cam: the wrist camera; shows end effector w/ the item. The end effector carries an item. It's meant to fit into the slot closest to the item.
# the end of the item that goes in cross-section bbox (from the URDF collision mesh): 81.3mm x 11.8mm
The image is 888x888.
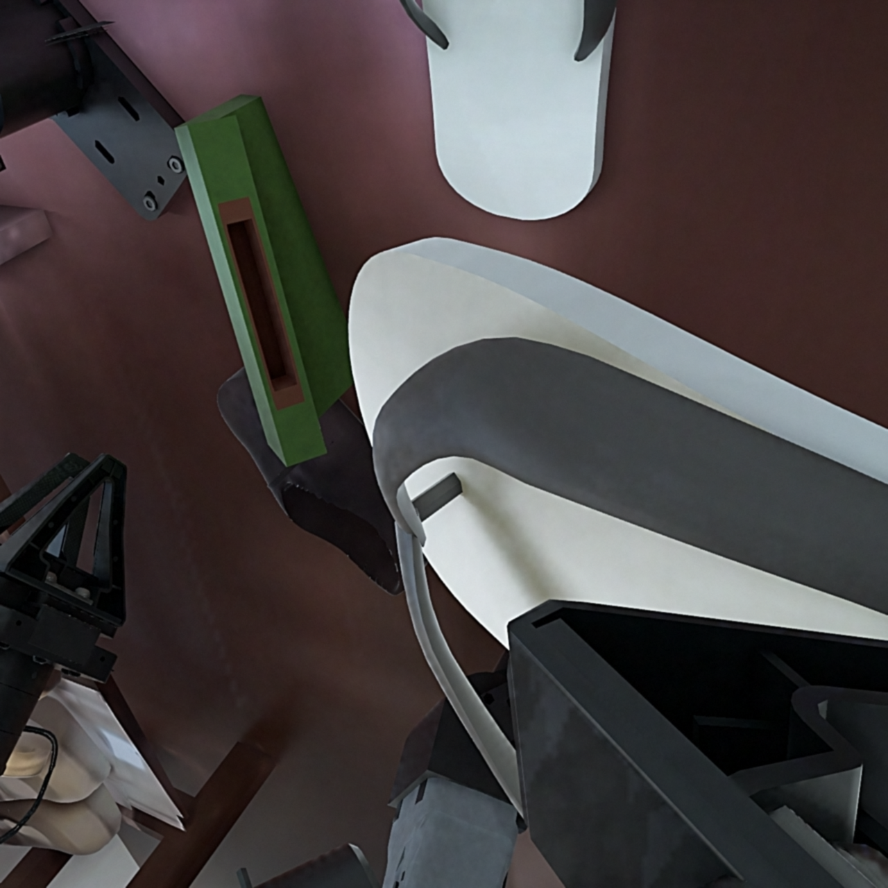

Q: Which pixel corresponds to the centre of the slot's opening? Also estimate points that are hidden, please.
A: (263, 307)
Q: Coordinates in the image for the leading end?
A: (374, 388)
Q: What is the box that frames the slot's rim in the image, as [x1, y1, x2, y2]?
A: [225, 218, 298, 391]
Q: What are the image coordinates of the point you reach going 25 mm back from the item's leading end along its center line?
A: (415, 414)
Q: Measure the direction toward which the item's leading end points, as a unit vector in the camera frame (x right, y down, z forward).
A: [-0.51, -0.32, 0.80]
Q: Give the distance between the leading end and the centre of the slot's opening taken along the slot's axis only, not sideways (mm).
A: 182
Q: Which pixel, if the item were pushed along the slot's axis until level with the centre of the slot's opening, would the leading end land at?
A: (244, 300)
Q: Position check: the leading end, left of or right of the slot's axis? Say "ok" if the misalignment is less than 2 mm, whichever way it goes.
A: Left
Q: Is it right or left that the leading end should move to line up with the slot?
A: Right
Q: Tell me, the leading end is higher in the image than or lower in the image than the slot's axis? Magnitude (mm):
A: 4 mm higher
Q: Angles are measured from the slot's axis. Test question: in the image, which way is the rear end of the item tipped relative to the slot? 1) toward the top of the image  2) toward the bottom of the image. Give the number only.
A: 2
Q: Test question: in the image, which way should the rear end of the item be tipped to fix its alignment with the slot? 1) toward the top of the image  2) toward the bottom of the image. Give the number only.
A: 1
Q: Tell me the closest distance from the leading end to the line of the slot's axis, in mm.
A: 10
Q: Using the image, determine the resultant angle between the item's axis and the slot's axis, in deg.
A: 8
